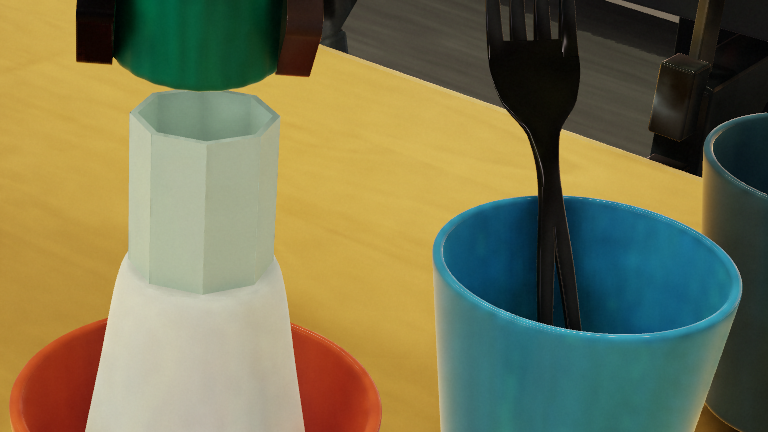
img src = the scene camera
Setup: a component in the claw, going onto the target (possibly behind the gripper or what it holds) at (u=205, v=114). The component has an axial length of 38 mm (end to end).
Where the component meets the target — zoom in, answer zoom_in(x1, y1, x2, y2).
zoom_in(40, 0, 360, 320)
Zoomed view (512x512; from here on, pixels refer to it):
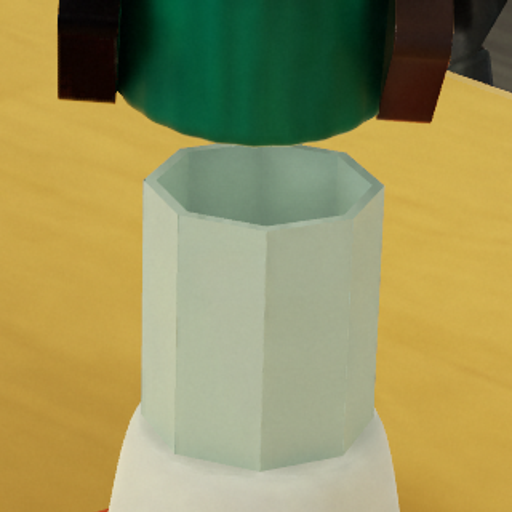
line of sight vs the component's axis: 62 degrees
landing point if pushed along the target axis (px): (250, 165)
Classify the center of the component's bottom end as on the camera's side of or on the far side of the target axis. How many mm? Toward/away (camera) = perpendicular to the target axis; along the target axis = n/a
5.3 mm to the far side
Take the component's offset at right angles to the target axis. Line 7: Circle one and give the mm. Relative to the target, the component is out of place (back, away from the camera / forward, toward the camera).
Back, away from the camera, 5.3 mm
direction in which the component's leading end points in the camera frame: [-0.10, 0.83, 0.55]
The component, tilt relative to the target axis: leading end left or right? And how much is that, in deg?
1 degree left
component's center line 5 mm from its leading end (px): (254, 46)
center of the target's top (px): (264, 182)
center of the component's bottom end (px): (252, 82)
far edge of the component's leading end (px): (255, 18)
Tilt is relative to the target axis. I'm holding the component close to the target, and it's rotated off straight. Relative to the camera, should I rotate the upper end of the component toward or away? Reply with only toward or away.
away
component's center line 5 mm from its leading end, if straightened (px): (253, 44)
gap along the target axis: 10.8 mm
